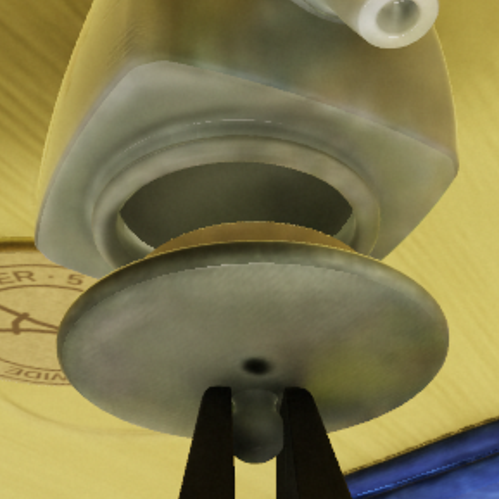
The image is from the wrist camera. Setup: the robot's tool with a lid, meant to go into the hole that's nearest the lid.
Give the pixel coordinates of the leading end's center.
[252, 292]
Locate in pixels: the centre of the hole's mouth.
[237, 241]
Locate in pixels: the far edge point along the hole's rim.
[239, 302]
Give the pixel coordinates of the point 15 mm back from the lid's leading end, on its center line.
[254, 382]
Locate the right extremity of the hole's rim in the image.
[359, 239]
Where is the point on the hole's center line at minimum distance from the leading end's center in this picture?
[238, 321]
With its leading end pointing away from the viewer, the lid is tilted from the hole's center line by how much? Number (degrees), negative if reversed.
1
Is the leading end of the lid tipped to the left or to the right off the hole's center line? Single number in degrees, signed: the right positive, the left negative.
0
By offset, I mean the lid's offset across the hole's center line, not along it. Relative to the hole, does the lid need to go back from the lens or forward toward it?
Back from the lens, 9.0 mm.
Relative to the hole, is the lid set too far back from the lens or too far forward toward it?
Too far forward toward the lens, 9.0 mm.
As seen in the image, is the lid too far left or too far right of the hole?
Too far right
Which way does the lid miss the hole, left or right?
right
